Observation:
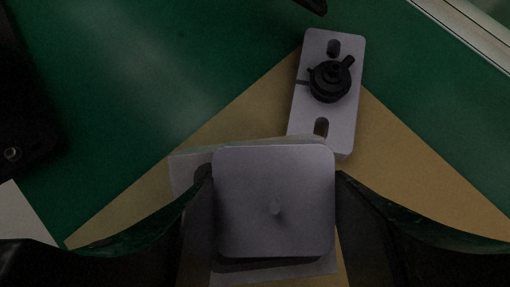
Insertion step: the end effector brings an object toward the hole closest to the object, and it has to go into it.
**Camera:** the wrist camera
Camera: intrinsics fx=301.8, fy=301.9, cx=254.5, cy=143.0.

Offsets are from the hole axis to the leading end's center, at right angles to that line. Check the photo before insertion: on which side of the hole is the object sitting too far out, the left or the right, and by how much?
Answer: The right, 8 mm

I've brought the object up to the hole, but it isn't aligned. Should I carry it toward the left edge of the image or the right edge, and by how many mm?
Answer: The left edge, 8 mm

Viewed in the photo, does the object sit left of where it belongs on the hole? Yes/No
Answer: No

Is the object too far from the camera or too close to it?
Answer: Too close to the camera, by 13 mm.

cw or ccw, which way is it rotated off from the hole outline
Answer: cw

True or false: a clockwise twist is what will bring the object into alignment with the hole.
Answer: False
